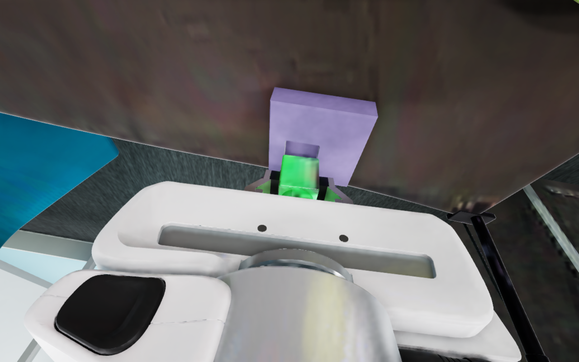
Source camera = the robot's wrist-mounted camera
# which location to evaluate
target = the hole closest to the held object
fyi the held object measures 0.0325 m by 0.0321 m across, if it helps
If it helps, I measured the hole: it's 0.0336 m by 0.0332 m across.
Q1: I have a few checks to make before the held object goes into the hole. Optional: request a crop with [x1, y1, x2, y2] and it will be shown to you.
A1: [250, 110, 350, 210]
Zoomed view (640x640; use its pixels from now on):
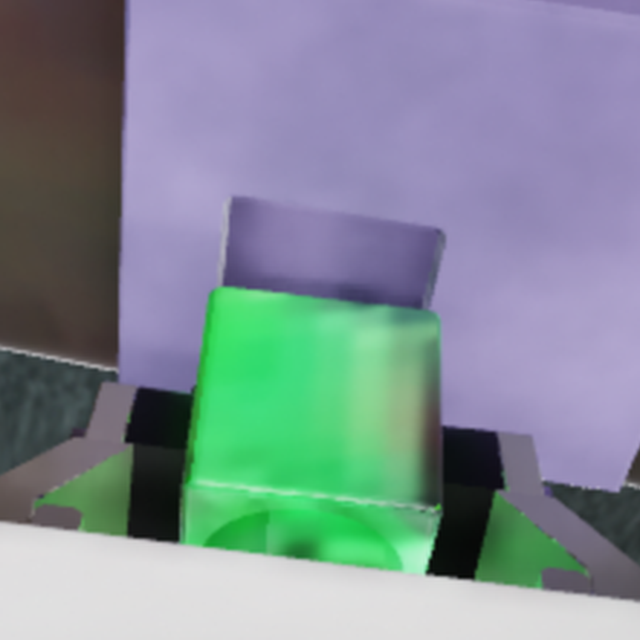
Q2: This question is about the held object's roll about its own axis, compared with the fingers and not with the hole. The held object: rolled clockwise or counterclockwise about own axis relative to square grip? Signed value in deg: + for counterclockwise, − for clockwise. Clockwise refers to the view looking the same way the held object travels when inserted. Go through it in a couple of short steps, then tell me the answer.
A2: Across its leading end, its midline runs from (204, 360) to (425, 383)
Square in the fingers, that would run from (204, 359) to (425, 384)
So it's rolled about 1° counterclockwise
Final answer: 1
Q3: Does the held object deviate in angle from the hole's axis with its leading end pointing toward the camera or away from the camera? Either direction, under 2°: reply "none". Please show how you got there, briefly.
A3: Leading end at (314, 372)
30 mm back along its center line: (303, 541)
If it were straight, that would be at (290, 537)
The difference has a component of 2.5 px away from the camera
At about 4.55 px/mm, that's 2.5 / 4.55 = 0.5 mm
Its rear end leans asin(0.5 / 30) = 1° that way, so its leading end points toward the camera
Final answer: none
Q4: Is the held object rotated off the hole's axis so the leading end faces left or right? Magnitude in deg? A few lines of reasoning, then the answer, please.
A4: Leading end at (314, 372)
30 mm back along its center line: (303, 541)
If it were straight, that would be at (290, 537)
The difference has a component of 13.2 px right
At about 7.61 px/mm, that's 13.2 / 7.61 = 1.7 mm
Its rear end leans asin(1.7 / 30) = 3° that way, so its leading end points left
Final answer: Left, 3°
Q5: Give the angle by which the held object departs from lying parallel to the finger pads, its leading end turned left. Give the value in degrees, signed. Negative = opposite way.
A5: 1
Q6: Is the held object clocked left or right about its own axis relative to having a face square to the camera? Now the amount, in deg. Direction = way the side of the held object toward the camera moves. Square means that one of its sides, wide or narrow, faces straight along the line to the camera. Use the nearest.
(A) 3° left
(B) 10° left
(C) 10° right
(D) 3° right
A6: D
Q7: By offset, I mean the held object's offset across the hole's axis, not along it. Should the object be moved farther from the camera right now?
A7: Yes
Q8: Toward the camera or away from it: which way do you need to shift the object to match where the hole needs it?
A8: Away
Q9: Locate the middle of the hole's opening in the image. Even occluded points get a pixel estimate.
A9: (322, 293)
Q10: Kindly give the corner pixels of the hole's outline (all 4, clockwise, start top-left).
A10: (224, 193), (449, 228), (411, 382), (210, 350)
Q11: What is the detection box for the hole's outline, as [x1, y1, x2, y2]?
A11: [210, 193, 449, 382]
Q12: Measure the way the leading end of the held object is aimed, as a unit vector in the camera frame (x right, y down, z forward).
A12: [0.08, -0.78, 0.62]
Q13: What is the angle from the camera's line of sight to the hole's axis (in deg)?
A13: 44°
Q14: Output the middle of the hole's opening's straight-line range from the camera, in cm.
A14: 23.2 cm
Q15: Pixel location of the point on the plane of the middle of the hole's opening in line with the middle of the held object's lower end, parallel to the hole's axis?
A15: (328, 277)
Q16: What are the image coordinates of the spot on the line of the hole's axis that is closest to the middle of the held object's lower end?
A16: (308, 387)
